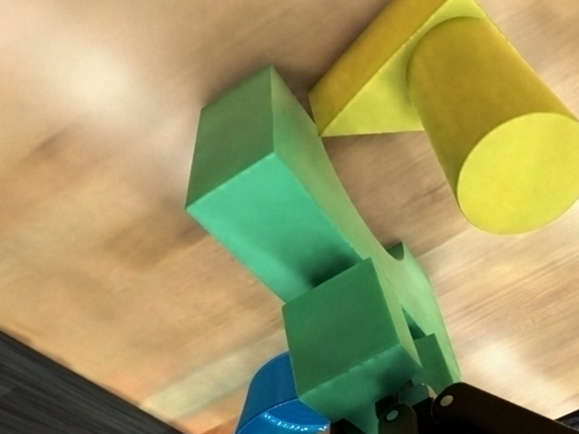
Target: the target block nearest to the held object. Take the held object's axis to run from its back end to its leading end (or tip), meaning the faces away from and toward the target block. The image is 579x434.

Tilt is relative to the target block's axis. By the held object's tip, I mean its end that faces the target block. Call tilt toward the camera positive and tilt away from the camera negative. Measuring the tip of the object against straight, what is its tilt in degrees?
+5°

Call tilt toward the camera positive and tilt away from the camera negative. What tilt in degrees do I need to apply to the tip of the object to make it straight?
-5°

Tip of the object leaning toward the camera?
Yes

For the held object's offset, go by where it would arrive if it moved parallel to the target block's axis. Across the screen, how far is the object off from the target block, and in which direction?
7.1 mm to the right

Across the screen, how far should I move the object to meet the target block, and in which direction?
7.1 mm to the left

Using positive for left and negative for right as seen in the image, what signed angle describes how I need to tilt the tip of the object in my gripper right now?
-4°

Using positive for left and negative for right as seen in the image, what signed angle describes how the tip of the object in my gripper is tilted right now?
4°

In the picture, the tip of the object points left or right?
left
